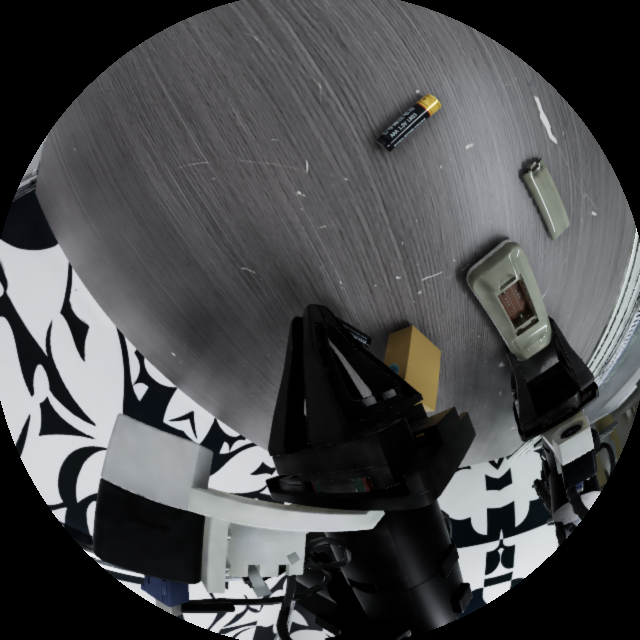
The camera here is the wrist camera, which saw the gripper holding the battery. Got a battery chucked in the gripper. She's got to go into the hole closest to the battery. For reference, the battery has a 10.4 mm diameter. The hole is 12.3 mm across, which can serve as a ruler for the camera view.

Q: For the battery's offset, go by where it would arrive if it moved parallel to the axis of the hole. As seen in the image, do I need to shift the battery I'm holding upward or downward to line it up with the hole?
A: downward
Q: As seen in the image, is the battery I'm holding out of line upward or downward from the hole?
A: upward
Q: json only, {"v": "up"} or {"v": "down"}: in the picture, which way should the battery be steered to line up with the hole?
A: {"v": "down"}
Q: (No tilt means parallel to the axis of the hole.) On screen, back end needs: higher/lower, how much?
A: Higher, 4°
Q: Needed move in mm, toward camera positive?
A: 9.6 mm
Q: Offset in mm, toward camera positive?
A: -9.6 mm
